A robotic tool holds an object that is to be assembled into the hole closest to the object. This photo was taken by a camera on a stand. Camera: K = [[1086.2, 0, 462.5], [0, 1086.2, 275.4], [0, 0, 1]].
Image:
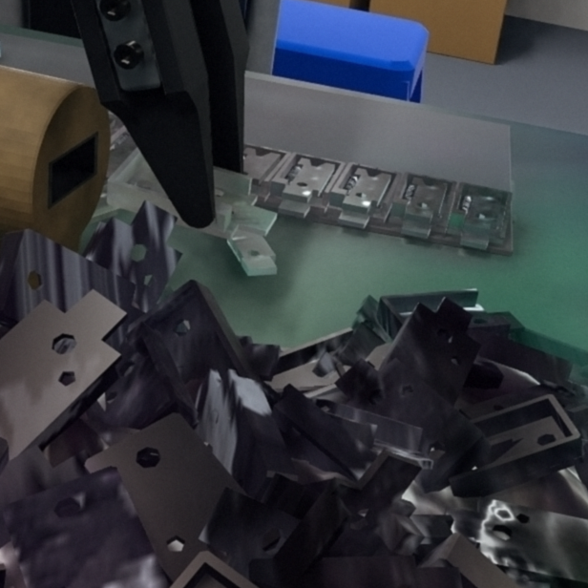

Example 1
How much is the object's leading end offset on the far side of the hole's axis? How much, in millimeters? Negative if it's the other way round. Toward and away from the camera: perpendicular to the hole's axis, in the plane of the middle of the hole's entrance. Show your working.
Leading end at (122, 173), hole at (74, 169)
Gap along the axis ≈ 13.6 mm
Pushed straight in, it lands at (68, 161)
Its miss has a component of 6.9 px to the near side
Scale that way ≈ 1.76 px/mm
Offset = 6.9 / 1.76 = 3.9 mm
Answer: -3.9

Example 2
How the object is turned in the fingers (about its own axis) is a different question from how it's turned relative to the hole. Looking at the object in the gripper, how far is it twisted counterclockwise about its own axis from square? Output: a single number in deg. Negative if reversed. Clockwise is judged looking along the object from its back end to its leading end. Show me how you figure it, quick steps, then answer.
Across its leading end, its midline runs from (122, 184) to (122, 162)
Square in the fingers, that would run from (121, 185) to (124, 161)
So it's rolled about 10° counterclockwise
Answer: 10

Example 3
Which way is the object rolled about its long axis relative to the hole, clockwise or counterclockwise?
Counterclockwise

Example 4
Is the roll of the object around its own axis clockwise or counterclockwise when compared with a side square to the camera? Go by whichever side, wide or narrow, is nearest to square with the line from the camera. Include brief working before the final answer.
Across its leading end, its midline runs from (122, 184) to (122, 162)
Square to the camera, that would run from (118, 186) to (126, 160)
So it's rolled about 36° counterclockwise
Answer: Counterclockwise

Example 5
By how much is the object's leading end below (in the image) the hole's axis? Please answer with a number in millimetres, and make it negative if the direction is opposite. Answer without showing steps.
-1.6

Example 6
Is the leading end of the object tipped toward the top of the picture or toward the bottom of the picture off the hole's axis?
Up

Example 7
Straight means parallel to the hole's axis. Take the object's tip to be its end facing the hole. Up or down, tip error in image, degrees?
Up 3°

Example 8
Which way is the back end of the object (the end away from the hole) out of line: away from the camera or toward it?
Away from the camera

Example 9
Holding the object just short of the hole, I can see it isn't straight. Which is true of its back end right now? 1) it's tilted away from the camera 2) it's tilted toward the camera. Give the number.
1

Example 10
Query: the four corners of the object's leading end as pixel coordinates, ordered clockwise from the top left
(139, 144), (138, 166), (105, 203), (105, 181)

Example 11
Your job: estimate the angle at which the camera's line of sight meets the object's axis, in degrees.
71°

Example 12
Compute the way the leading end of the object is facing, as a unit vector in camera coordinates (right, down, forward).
[-0.96, -0.28, 0.02]

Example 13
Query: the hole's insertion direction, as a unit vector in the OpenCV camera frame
[-0.97, -0.22, 0.05]
